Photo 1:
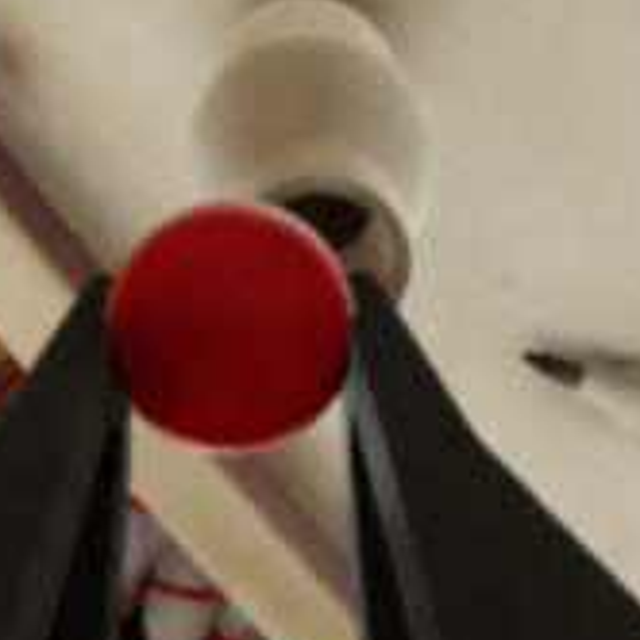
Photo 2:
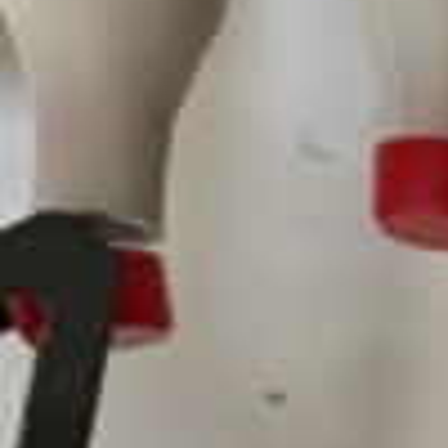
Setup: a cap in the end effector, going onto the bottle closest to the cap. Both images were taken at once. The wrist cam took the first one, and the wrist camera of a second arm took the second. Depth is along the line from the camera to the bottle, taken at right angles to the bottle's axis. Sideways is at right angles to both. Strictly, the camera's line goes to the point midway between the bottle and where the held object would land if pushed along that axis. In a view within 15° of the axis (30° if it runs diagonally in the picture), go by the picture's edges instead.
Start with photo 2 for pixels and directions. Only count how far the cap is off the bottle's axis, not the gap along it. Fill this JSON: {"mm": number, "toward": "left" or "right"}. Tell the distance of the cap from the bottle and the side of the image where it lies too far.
{"mm": 1.8, "toward": "left"}
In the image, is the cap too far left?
Yes
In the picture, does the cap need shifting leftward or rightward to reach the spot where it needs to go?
It needs shifting rightward.
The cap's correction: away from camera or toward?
Away from the camera.
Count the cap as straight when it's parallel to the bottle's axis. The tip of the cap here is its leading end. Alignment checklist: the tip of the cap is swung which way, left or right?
left
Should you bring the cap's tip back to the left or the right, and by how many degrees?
The right, 12°
